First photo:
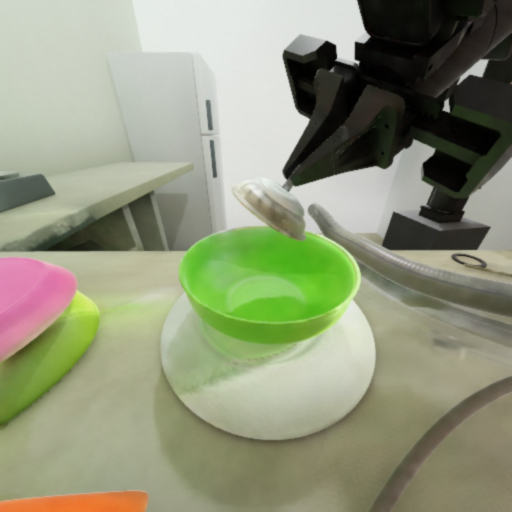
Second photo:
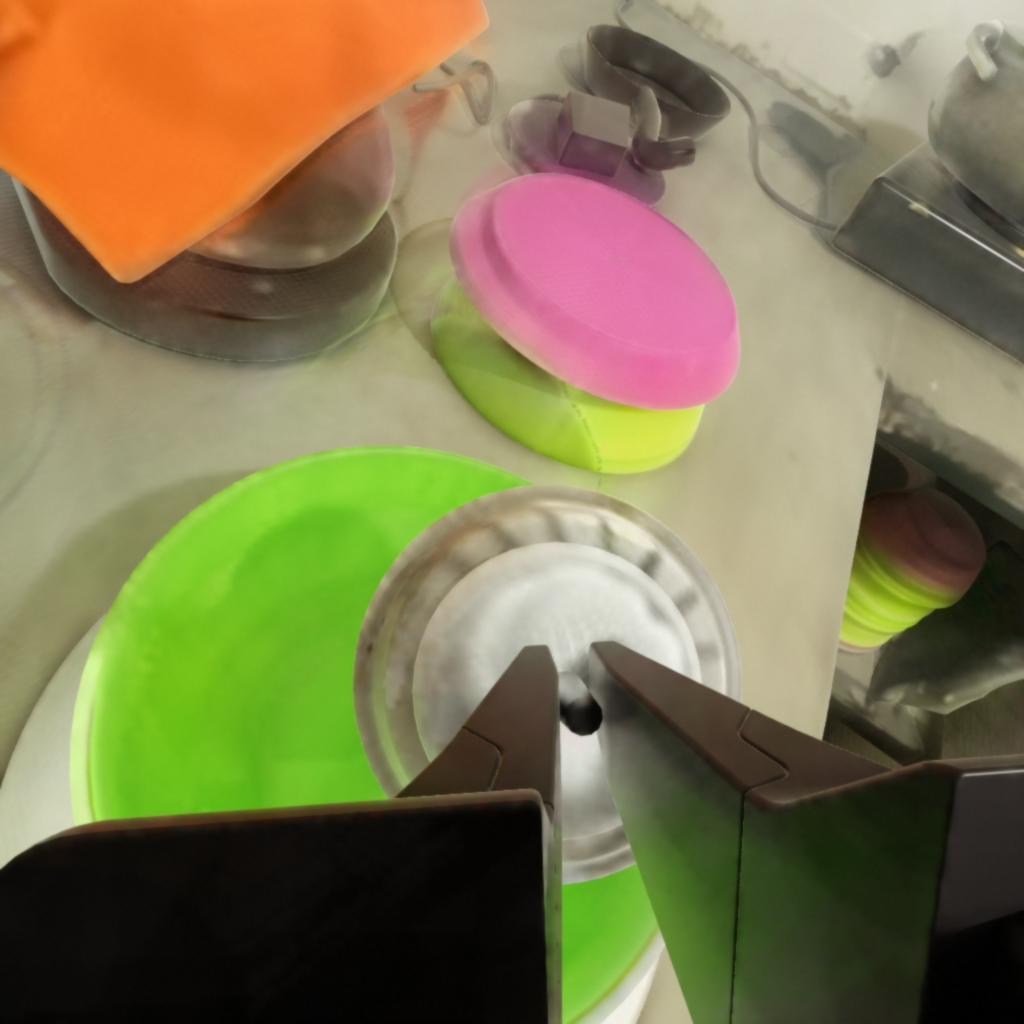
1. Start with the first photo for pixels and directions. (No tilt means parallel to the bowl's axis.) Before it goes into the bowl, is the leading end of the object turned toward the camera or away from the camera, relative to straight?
toward

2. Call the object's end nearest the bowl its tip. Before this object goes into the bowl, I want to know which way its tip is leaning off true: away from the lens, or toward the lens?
Toward the lens

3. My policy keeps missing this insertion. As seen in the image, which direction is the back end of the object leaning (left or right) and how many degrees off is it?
Right, 33 degrees

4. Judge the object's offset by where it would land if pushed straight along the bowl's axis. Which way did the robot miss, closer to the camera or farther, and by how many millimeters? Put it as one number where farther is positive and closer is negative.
+17.7 mm
